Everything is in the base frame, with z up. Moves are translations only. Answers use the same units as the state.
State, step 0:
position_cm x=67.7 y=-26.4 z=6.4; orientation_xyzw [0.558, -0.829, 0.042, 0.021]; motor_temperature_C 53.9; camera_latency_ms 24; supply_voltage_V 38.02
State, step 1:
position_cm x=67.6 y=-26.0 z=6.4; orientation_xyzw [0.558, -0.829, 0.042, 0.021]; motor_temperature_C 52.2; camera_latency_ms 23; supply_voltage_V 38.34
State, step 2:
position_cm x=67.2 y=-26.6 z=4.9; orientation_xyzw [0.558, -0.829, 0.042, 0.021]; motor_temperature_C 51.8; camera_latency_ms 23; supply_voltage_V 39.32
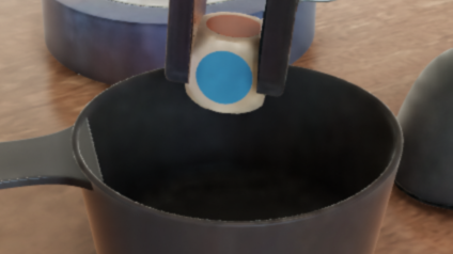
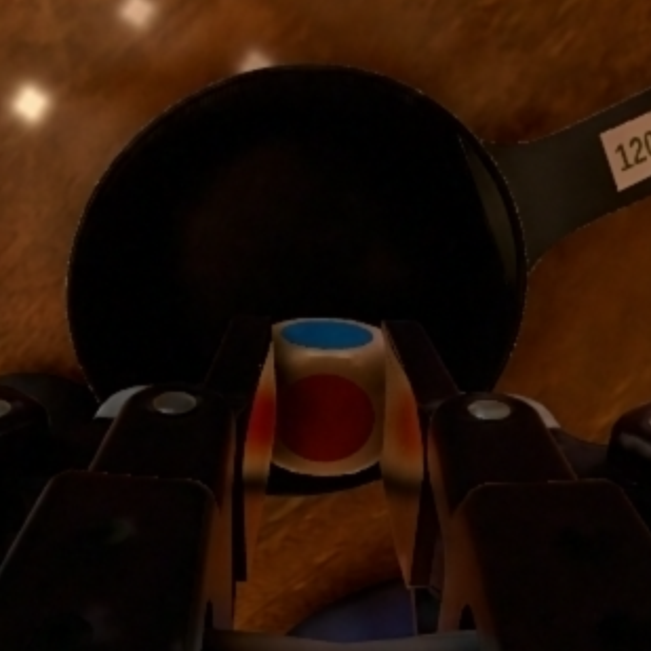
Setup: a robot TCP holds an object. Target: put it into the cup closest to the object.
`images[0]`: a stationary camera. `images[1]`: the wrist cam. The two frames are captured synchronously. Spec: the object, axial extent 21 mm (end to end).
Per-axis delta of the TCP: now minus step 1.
x=-0.4 y=-0.6 z=-1.5
